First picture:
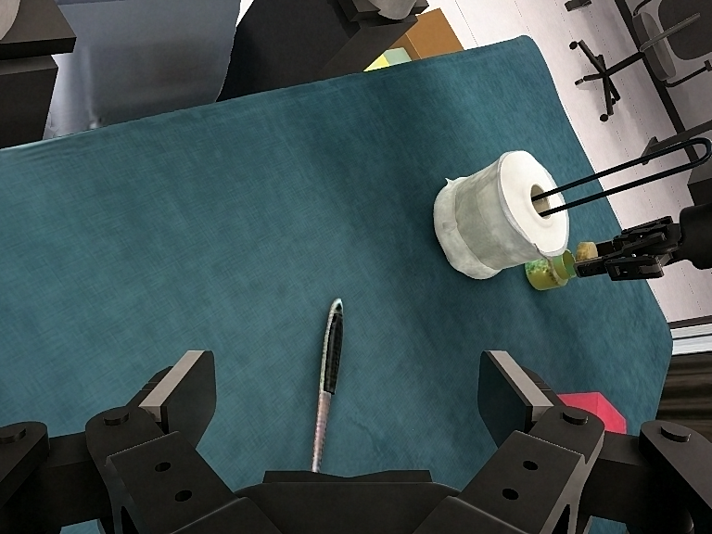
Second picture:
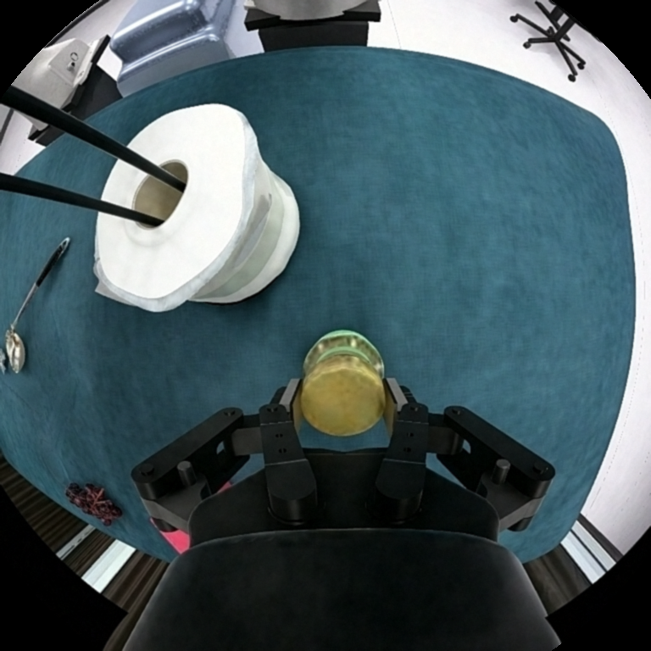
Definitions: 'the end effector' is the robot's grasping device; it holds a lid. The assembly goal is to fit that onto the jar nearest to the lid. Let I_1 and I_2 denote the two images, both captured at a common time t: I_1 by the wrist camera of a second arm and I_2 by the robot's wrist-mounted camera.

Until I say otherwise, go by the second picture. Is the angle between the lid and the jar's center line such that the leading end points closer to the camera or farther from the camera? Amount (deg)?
closer, 15°
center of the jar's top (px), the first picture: [569, 262]
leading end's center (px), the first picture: [581, 259]
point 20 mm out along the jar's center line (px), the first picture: [583, 259]
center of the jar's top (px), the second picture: [343, 382]
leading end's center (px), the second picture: [342, 390]
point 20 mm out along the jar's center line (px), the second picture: [343, 392]
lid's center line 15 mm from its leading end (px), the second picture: [342, 406]
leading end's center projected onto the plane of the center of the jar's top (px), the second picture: [342, 381]
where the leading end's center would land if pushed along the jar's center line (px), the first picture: [569, 263]
